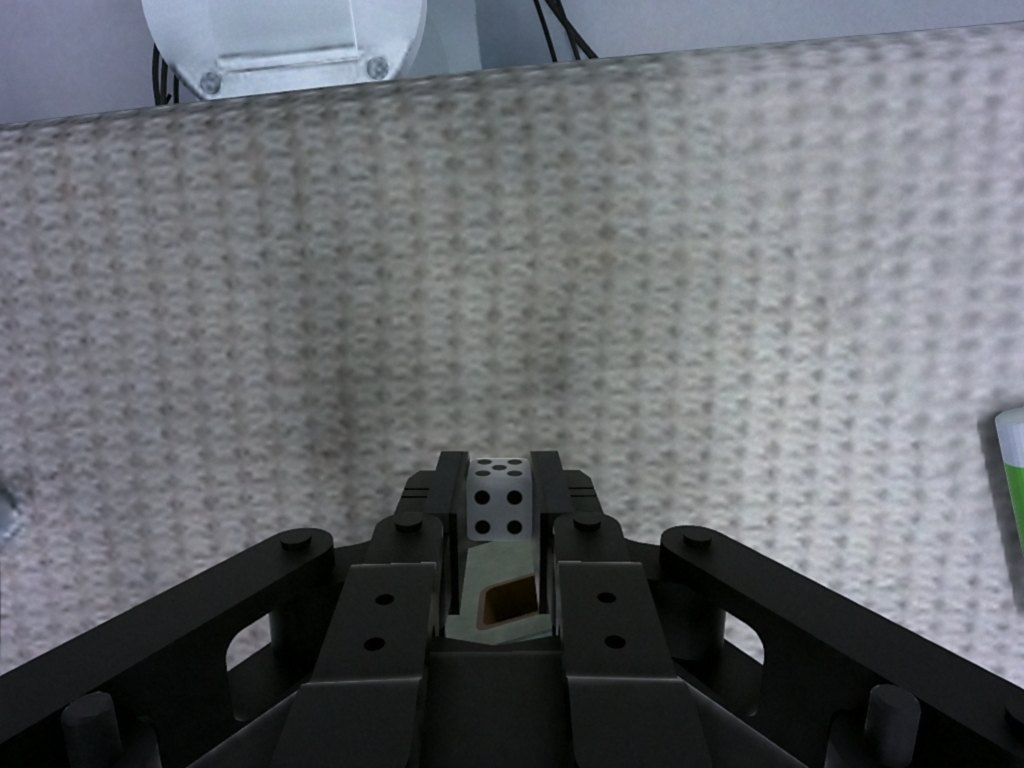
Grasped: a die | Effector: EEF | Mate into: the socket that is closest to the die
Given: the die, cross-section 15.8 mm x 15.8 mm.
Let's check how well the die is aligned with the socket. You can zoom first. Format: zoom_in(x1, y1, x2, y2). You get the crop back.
zoom_in(370, 450, 680, 760)
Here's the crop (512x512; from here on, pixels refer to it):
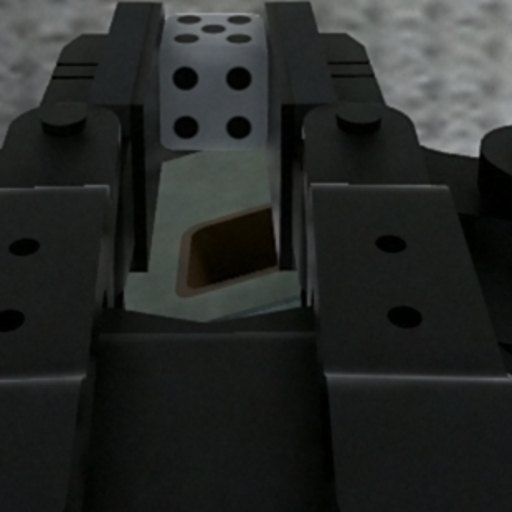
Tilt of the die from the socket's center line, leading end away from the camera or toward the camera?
Away
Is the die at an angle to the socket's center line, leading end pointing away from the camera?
Yes
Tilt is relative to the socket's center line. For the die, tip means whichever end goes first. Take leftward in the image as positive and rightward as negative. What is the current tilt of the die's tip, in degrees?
17°
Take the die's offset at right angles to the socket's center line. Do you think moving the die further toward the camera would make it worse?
Yes
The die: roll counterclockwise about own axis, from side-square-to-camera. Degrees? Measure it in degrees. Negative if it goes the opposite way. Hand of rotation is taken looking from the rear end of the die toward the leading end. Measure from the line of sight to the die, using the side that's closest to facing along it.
-2
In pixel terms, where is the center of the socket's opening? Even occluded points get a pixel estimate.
(247, 242)
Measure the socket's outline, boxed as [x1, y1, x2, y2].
[185, 197, 310, 292]
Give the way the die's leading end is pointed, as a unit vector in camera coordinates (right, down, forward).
[0.00, 0.97, 0.24]
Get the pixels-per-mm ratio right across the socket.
6.3
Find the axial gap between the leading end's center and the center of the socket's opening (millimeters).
22.7
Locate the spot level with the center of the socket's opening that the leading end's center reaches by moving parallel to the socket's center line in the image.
(259, 265)
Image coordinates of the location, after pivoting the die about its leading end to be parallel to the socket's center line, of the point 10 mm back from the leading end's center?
(193, 67)
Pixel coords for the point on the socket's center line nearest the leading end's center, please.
(203, 112)
